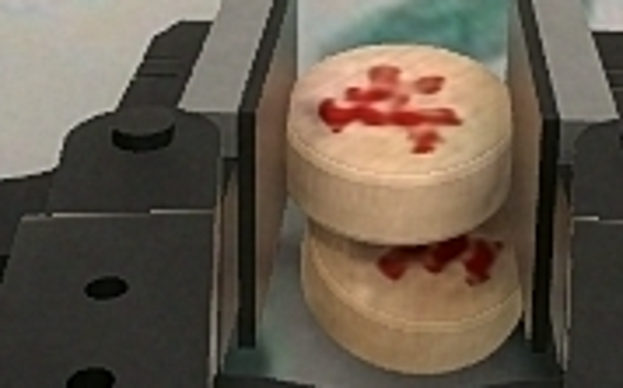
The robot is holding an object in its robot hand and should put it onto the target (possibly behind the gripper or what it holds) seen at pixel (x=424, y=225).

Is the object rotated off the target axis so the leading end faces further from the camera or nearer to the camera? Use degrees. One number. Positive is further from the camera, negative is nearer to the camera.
-10.0
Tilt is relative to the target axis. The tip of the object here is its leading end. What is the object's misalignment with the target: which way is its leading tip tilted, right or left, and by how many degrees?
Right, 8.0 degrees
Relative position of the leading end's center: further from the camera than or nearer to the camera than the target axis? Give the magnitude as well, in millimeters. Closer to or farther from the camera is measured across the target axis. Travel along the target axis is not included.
3.4 mm further
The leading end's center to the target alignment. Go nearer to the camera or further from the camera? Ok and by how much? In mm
3.4 mm nearer
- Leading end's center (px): (399, 176)
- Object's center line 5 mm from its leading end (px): (400, 137)
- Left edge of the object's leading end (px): (285, 165)
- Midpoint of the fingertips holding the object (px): (401, 91)
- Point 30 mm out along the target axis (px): (468, 15)
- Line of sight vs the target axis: 40.9°
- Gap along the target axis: 2.9 mm
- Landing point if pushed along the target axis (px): (395, 194)
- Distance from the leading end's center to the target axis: 5.0 mm
